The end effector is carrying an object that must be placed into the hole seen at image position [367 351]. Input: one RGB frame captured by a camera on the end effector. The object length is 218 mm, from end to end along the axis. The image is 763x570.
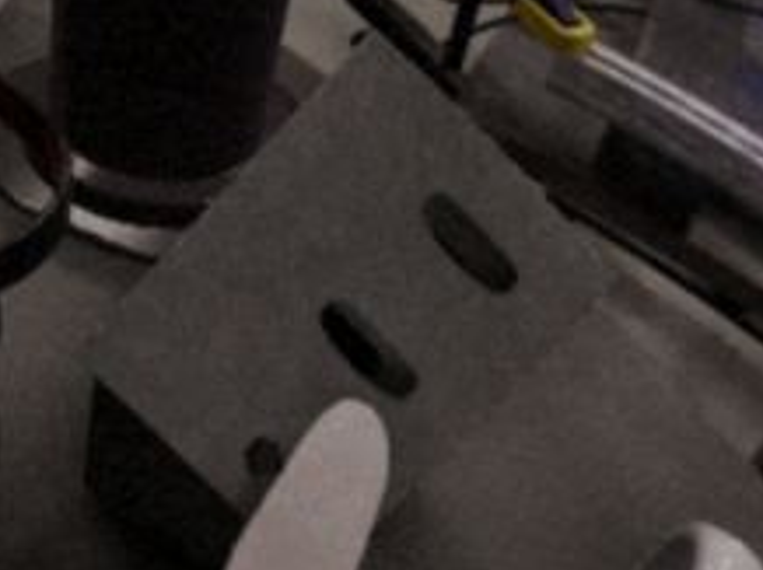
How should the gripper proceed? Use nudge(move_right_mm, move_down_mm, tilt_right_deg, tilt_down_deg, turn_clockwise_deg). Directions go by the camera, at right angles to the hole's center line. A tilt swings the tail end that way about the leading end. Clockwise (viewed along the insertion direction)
nudge(0.0, -9.1, 16, -14, 0)
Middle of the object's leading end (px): (370, 413)
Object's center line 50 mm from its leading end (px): (305, 549)
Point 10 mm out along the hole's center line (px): (376, 356)
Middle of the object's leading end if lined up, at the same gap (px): (374, 355)
